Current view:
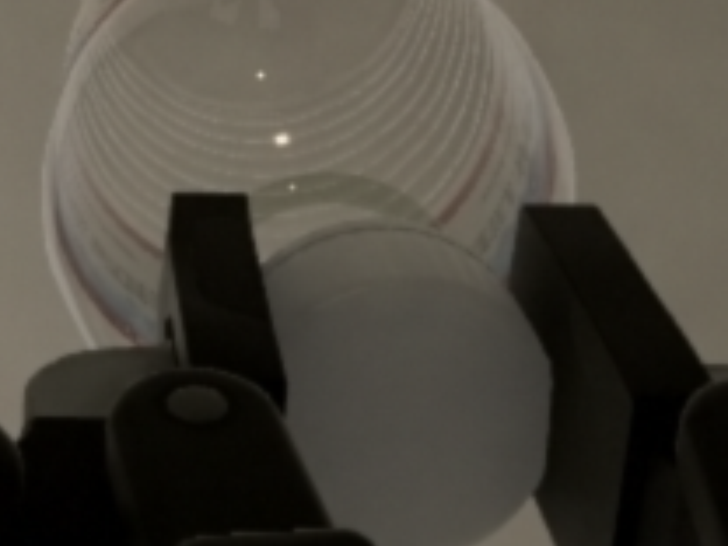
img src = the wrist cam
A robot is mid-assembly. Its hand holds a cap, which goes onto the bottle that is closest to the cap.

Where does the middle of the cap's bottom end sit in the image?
(369, 362)
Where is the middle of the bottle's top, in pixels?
(324, 312)
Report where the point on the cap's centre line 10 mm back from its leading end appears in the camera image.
(388, 405)
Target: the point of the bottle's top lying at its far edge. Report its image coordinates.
(352, 437)
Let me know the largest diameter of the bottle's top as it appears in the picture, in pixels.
289
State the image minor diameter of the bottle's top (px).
259
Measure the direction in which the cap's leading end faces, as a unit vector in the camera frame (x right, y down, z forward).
[0.00, -0.29, 0.96]
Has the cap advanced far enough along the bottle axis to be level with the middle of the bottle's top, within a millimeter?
no
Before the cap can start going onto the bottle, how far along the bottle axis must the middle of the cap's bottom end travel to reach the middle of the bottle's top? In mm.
20.5 mm
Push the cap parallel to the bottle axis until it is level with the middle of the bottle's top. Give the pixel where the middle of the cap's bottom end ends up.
(349, 277)
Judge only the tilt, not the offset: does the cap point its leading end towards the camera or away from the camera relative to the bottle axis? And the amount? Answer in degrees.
2 deg away
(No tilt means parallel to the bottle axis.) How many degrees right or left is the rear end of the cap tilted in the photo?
4° right.
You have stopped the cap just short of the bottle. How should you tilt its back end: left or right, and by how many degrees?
Left, 4°
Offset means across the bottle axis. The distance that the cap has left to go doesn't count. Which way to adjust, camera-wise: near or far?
Far.
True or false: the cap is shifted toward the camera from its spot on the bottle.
True
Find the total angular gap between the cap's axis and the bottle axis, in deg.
5
